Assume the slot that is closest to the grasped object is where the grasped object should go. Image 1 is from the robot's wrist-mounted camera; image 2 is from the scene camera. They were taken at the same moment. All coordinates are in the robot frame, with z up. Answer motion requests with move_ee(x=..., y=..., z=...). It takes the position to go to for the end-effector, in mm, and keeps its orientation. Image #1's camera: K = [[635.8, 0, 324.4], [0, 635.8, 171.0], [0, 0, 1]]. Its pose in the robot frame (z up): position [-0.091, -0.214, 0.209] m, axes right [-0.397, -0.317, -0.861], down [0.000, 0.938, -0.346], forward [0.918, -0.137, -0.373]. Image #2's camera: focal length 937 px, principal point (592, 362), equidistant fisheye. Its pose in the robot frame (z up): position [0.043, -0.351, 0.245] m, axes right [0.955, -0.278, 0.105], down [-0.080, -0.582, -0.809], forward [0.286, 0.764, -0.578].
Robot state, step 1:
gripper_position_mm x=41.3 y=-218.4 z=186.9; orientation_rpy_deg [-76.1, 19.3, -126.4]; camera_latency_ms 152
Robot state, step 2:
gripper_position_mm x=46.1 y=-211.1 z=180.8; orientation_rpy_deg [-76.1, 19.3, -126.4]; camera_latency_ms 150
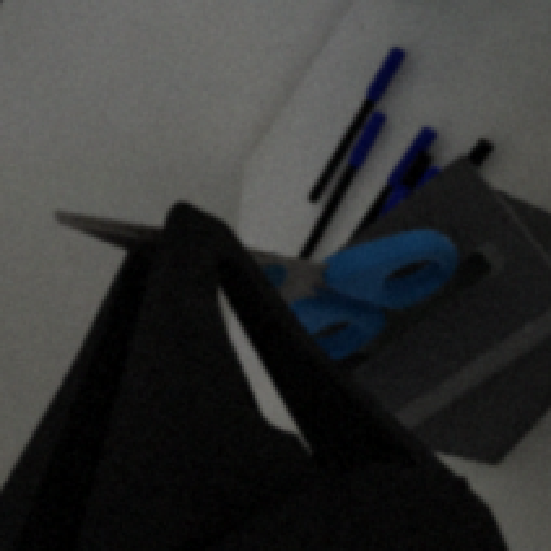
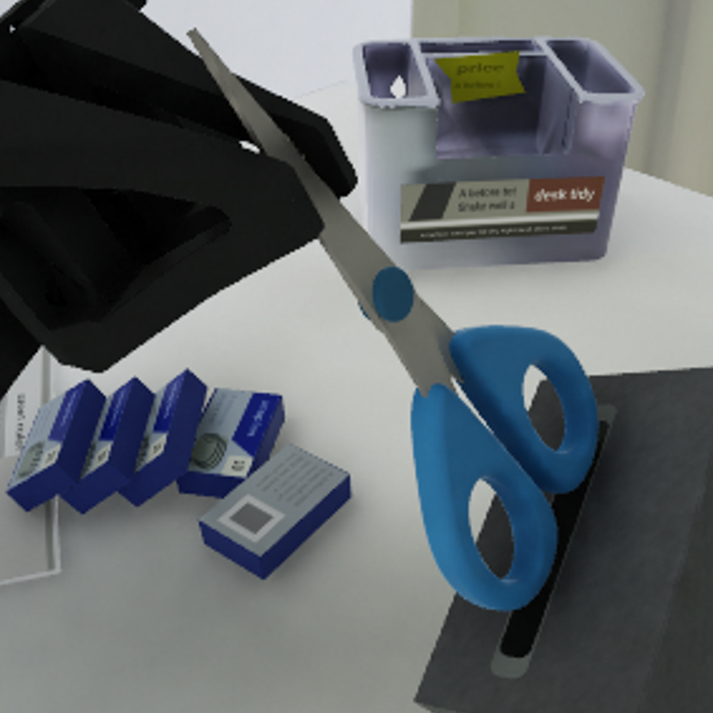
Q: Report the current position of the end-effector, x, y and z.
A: x=46.1 y=-211.1 z=180.8
